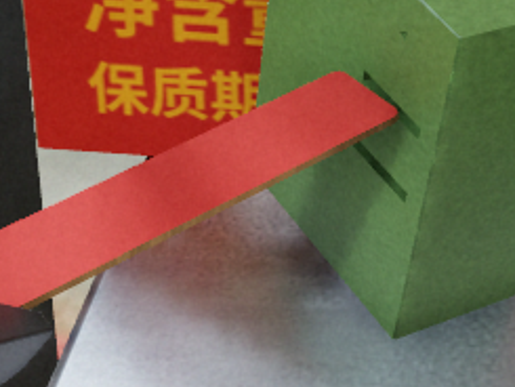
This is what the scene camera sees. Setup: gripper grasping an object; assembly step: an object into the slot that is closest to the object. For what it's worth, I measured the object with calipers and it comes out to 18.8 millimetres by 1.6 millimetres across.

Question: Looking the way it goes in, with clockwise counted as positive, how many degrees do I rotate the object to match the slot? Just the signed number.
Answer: +6.1

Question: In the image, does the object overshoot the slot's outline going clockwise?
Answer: No.

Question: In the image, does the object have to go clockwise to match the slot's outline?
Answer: Yes.

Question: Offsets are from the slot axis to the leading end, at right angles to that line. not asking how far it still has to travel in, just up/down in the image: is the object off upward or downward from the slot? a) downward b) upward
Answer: b

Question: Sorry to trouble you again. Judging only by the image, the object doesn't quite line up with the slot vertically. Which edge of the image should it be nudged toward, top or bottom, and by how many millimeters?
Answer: Bottom, 3.0 mm

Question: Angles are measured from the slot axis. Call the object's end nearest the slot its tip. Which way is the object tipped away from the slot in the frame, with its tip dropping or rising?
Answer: rising

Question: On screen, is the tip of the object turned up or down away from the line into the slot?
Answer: up
